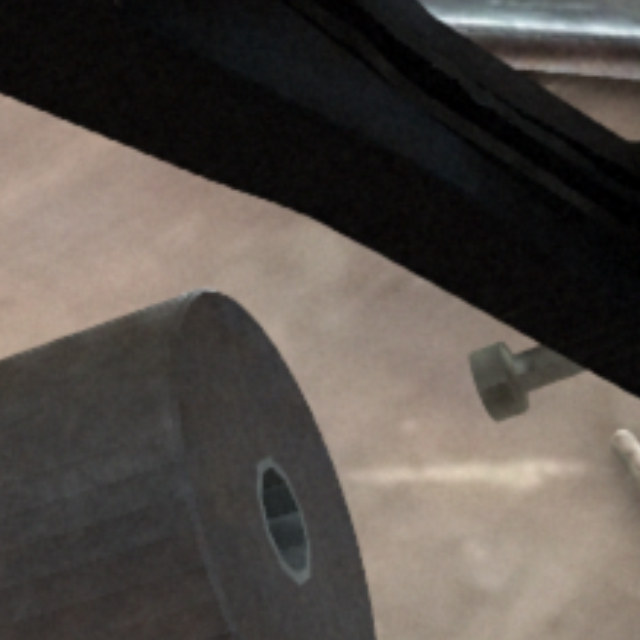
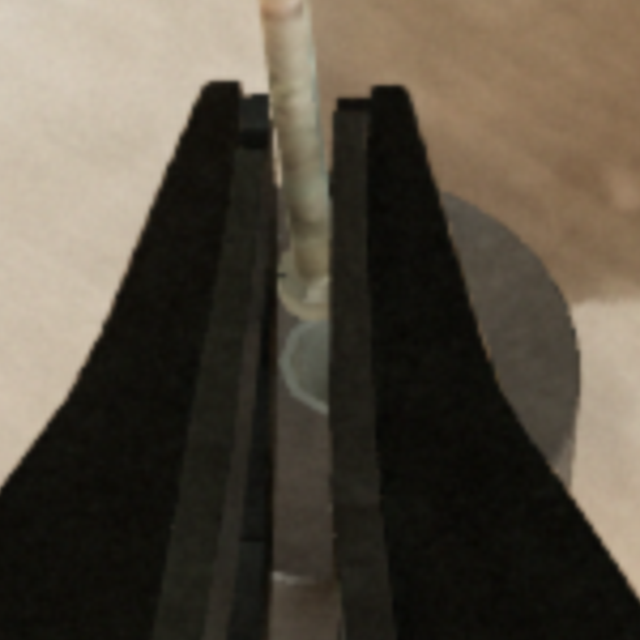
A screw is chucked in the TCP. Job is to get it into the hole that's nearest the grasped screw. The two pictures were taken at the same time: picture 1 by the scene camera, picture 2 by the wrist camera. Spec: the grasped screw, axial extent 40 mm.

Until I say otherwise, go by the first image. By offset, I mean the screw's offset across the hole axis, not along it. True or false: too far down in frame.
False

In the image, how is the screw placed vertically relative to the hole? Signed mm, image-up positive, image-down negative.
+5.9 mm

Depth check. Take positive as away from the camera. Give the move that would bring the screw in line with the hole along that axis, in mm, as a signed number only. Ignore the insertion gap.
+2.9

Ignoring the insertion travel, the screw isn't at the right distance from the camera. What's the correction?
Move it farther from the camera.
